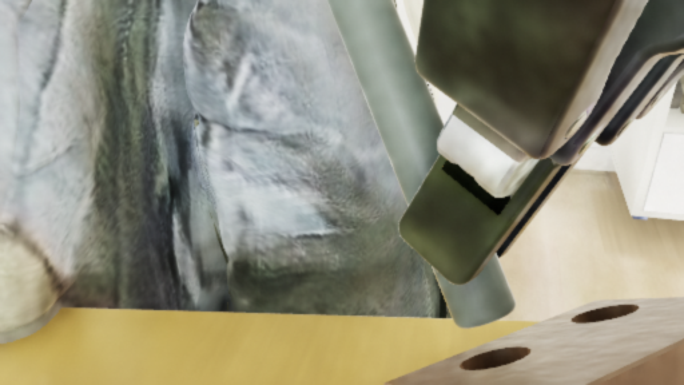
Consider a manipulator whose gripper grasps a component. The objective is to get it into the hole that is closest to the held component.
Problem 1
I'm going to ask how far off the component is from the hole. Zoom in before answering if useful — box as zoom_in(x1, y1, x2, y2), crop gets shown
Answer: zoom_in(324, 25, 684, 385)
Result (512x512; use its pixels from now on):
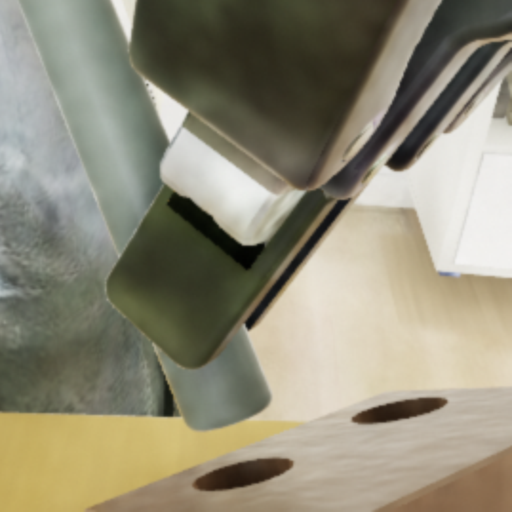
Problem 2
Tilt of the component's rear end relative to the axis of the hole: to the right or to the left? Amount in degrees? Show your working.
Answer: Leading end at (231, 417)
50 mm back along its center line: (124, 151)
If it were straight, that would be at (149, 144)
The difference has a component of 25.4 px to the left
At about 5.64 px/mm, that's 25.4 / 5.64 = 4.5 mm
Its rear end leans asin(4.5 / 50) = 5° that way, so its leading end points to the right
Final answer: Left, 5°
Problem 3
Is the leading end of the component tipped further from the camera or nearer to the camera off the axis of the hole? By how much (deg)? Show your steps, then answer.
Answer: If it were straight, the component would be seen about 81° from end-on
It's seen about 79° from end-on
Its rear end leans 81 - 79 = 2° nearer to the camera, so its leading end points further from the camera
Final answer: Further, 2°
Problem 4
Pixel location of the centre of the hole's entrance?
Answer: (242, 473)
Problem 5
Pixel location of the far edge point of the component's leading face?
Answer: (228, 408)
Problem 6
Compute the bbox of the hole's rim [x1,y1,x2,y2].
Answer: [193, 457, 293, 490]
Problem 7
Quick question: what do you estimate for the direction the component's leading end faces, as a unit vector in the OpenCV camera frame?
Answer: [0.36, 0.93, -0.10]
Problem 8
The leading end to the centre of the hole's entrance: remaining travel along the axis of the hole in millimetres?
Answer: 9.2 mm
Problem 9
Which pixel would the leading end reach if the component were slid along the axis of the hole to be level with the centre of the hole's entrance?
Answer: (247, 470)
